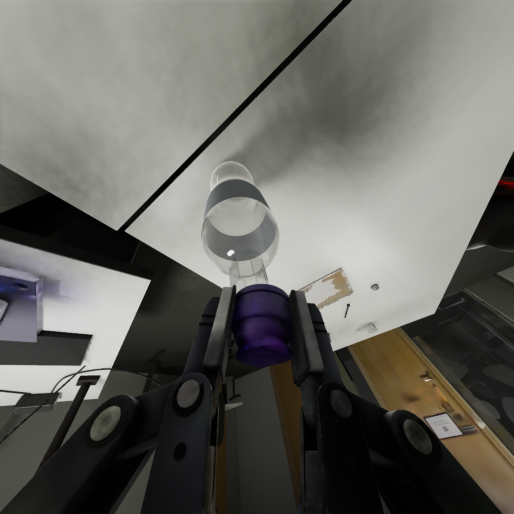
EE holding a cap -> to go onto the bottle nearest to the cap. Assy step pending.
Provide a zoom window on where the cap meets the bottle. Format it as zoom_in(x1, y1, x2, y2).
zoom_in(160, 210, 320, 370)
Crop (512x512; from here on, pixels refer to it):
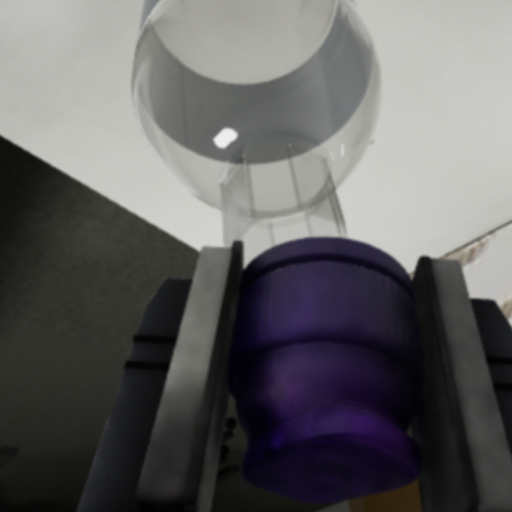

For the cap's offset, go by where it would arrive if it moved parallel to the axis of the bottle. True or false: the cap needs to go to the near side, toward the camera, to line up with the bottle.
False

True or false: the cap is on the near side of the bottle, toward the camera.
True

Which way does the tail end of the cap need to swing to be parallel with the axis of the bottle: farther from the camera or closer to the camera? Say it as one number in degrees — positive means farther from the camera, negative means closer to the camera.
6

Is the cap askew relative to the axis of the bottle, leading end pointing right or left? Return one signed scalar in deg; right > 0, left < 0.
11

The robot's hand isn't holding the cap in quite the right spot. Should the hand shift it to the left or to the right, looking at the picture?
It should shift it to the left.

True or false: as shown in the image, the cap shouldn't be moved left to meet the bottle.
False

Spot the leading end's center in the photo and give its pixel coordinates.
[325, 296]

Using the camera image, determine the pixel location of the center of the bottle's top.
[290, 250]

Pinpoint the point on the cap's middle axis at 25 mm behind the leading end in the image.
[325, 447]

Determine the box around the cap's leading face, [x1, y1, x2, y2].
[237, 234, 413, 346]

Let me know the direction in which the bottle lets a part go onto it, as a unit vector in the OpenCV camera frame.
[-0.17, -0.65, 0.74]

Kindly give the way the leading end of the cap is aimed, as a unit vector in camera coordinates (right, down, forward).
[0.03, -0.61, 0.80]

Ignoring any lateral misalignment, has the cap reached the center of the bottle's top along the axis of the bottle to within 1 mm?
No

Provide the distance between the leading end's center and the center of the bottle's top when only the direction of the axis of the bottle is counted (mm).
15.1 mm

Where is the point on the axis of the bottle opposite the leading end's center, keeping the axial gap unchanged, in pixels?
[302, 315]

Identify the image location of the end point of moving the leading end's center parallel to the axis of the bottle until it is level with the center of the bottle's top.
[310, 231]

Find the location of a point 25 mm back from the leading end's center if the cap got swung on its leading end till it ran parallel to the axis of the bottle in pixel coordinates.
[359, 449]

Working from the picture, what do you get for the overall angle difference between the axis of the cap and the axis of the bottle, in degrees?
12 degrees
